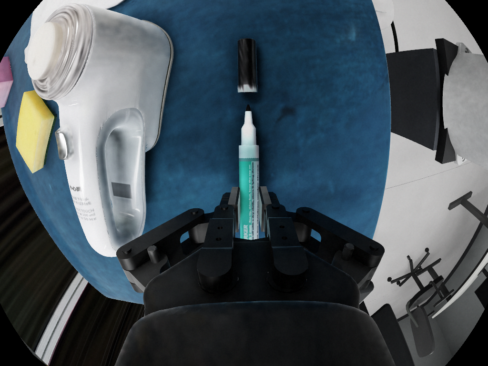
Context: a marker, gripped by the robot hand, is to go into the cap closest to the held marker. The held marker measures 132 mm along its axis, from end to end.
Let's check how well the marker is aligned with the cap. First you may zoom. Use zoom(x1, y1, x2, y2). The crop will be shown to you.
zoom(190, 50, 290, 150)
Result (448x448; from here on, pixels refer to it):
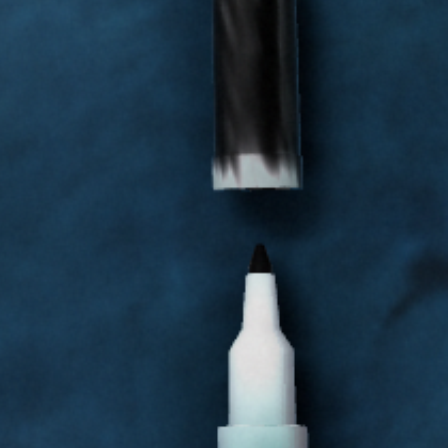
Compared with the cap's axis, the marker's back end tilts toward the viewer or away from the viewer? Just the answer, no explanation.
Toward
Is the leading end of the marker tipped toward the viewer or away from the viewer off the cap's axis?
Away
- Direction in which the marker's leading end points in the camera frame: [-0.01, -0.99, -0.15]
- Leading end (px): (259, 245)
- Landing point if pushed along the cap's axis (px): (258, 189)
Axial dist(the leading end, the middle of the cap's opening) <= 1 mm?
No
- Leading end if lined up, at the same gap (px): (258, 245)
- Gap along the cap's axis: 10.5 mm
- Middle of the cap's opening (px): (257, 189)
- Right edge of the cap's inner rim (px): (292, 188)
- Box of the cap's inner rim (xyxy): [223, 188, 292, 190]
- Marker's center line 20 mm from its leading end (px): (261, 350)
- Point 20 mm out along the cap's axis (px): (259, 296)
